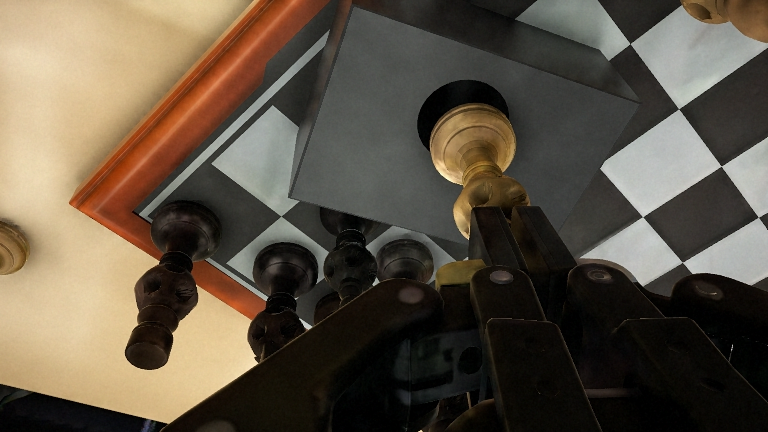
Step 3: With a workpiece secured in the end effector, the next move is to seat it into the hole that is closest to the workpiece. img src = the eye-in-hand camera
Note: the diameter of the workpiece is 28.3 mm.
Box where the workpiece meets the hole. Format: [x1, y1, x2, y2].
[380, 50, 570, 240]
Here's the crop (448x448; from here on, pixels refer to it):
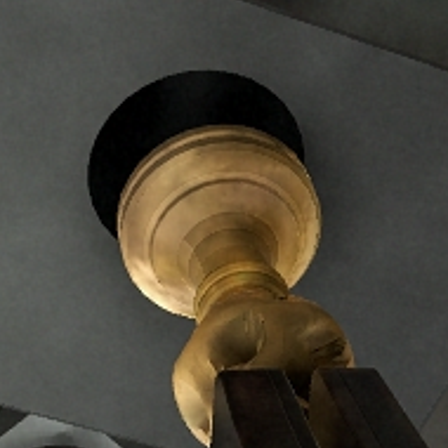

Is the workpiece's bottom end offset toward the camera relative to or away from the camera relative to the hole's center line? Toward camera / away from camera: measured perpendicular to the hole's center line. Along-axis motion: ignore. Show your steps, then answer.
Leading end at (214, 212), hole at (195, 171)
Gap along the axis ≈ 0.7 mm
Pushed straight in, it lands at (213, 209)
Its miss has a component of 42.3 px away from the camera
Scale that way ≈ 6.06 px/mm
Offset = 42.3 / 6.06 = 7.0 mm
Answer: away

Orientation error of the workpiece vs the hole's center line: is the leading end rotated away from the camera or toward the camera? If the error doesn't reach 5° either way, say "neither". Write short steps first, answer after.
If it were straight, the workpiece would be seen about 31° from end-on
It's seen about 29° from end-on
Its rear end leans 31 - 29 = 2° toward the camera, so its leading end points away from the camera
Answer: neither
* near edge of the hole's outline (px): (167, 75)
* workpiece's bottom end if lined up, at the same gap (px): (196, 173)
